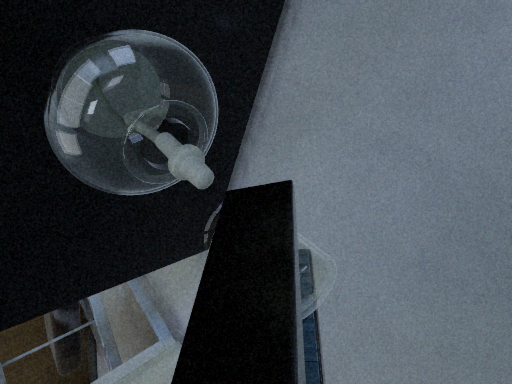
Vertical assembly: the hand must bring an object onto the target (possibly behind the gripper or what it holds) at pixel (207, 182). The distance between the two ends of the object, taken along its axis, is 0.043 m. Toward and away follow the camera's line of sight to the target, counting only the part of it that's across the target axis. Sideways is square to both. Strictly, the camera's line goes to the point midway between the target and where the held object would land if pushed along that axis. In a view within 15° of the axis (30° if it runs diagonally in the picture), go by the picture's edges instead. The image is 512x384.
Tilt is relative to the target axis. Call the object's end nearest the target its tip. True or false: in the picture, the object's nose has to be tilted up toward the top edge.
True

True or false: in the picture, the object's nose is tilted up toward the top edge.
False

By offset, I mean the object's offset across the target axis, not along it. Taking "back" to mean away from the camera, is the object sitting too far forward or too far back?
too far back

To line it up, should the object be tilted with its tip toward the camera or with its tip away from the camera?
Tilt it 15° with its tip toward the camera.

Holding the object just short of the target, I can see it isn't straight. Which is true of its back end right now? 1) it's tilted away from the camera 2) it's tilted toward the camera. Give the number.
2

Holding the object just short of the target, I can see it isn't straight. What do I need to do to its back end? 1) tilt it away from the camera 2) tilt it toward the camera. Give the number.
1

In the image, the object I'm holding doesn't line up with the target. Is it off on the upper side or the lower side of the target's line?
lower

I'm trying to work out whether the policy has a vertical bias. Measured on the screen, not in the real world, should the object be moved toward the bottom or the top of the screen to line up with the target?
Top

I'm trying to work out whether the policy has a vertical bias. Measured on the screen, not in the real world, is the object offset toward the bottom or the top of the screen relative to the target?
Bottom
